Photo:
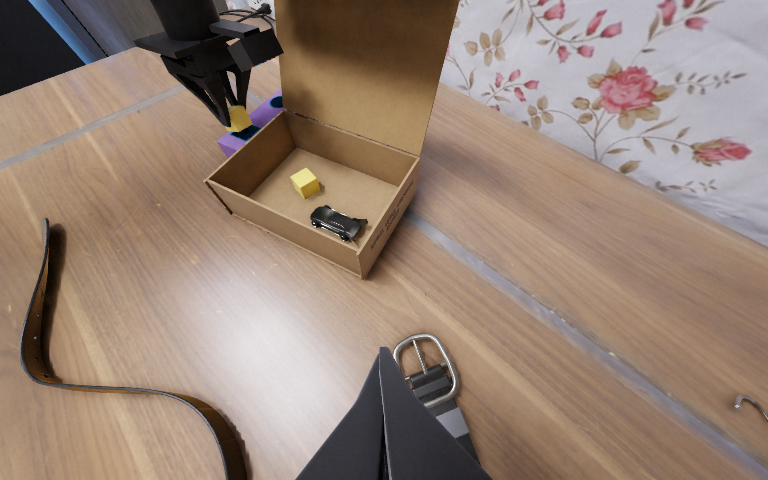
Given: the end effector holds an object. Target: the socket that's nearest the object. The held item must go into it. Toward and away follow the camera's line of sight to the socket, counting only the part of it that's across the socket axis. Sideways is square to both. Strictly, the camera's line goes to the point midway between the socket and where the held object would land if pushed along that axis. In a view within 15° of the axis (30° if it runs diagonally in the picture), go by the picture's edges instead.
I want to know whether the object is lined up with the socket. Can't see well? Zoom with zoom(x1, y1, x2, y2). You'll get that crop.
zoom(190, 100, 290, 200)
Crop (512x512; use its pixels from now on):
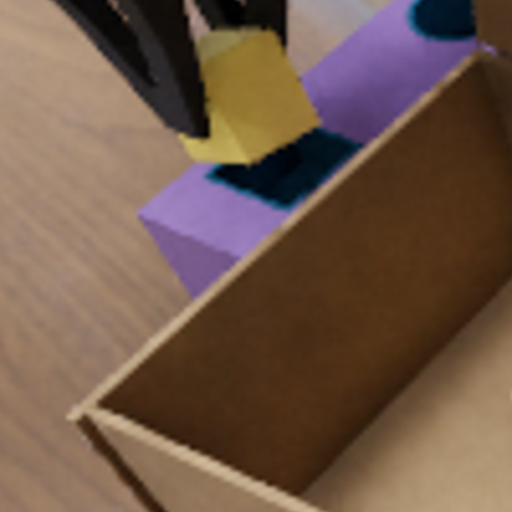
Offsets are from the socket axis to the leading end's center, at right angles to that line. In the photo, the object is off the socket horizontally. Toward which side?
The left side
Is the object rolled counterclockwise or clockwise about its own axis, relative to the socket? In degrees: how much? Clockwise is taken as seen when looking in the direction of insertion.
1° clockwise
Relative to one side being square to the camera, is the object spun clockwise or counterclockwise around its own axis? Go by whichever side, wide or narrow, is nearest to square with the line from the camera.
Counterclockwise
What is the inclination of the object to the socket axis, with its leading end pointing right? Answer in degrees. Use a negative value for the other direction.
+1
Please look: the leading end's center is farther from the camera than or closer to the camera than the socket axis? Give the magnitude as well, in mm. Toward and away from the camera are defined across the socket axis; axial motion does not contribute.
Hard to tell from this view: probably between 5.0 mm closer and 5.0 mm farther. A closer look or another angle would help.
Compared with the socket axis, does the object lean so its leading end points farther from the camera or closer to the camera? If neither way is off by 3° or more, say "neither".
Closer
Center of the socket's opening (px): (283, 160)
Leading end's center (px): (259, 143)
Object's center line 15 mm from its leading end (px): (228, 87)
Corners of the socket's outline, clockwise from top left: (209, 175), (279, 116), (356, 146), (287, 207)
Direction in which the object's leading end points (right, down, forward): [0.20, 0.72, 0.67]
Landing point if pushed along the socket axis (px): (272, 169)
